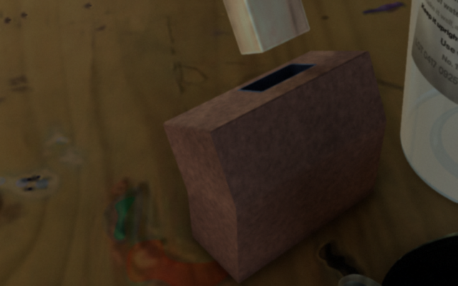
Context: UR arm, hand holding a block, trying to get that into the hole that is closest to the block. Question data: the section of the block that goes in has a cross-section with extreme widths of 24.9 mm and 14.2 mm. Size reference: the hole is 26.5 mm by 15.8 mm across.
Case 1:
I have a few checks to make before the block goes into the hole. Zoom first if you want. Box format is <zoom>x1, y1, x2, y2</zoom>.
<zoom>190, 0, 370, 180</zoom>
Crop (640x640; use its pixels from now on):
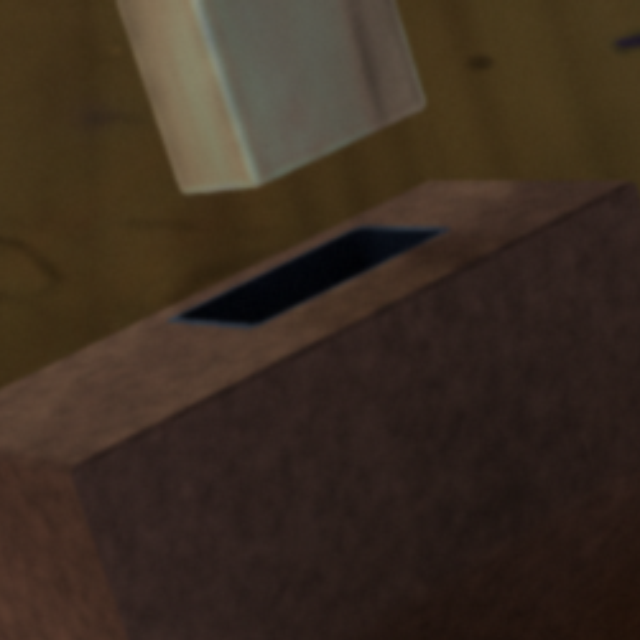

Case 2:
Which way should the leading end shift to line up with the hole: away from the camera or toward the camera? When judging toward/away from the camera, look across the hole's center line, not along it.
Away

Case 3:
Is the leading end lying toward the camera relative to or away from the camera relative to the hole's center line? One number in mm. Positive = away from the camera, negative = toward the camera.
-3.6

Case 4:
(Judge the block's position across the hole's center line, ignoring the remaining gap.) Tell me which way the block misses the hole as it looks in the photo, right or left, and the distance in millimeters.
Right, 3.5 millimeters

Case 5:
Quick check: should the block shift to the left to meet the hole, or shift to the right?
It should shift to the left.

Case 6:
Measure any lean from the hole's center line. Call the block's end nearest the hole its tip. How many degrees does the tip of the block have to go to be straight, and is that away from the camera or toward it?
2°, away from the camera

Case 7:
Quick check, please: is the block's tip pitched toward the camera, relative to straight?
Yes

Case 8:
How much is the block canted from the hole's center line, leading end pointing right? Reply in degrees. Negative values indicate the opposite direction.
1

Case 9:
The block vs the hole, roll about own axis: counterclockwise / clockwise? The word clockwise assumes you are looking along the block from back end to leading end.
Counterclockwise

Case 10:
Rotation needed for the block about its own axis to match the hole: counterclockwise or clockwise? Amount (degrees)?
Clockwise, 3°
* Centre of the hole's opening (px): (308, 274)
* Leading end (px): (305, 152)
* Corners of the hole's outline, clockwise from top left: (175, 317), (356, 229), (443, 231), (256, 324)
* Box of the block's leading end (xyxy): [178, 107, 431, 197]
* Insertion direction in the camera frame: [0.30, 0.90, 0.31]
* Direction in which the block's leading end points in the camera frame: [0.32, 0.91, 0.27]

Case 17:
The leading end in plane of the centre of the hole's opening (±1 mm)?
No
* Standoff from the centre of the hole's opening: 13.9 mm
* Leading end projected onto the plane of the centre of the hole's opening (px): (341, 273)
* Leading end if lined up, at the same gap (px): (272, 155)
